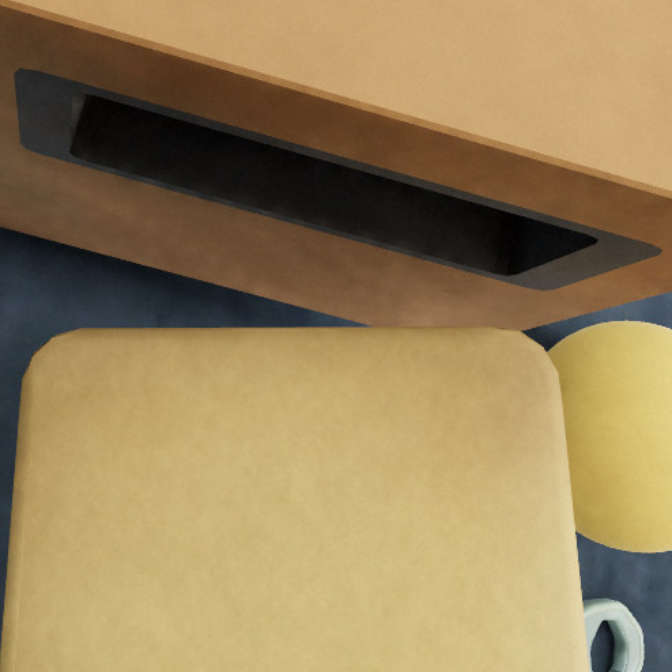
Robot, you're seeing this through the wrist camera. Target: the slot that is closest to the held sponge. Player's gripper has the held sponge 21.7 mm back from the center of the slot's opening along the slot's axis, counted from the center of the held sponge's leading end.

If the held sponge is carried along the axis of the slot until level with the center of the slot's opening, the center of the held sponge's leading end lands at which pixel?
[318, 201]
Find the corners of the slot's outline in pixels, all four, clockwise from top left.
[73, 89], [606, 239], [509, 277], [69, 156]
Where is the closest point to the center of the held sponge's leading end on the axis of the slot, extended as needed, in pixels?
[285, 339]
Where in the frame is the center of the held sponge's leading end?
[287, 343]
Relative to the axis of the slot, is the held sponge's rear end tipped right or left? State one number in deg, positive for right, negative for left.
+13
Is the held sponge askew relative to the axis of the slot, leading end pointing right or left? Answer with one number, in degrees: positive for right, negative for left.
-13
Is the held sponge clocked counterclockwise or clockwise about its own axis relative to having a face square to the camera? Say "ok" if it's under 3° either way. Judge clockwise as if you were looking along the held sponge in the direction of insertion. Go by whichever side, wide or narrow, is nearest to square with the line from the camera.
ok
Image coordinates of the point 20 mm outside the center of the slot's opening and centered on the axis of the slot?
[288, 327]
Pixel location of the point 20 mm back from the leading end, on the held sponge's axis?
[289, 490]
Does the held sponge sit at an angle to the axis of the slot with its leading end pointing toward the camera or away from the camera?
away
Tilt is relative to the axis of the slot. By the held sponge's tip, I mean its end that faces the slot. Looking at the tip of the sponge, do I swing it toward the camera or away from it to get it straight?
Toward
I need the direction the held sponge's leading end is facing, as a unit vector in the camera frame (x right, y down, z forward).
[0.01, -0.93, 0.36]
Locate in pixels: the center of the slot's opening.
[317, 195]
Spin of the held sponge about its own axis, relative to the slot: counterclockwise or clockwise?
counterclockwise
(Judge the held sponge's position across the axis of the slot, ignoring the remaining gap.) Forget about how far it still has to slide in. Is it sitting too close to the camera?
No
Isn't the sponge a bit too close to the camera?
No
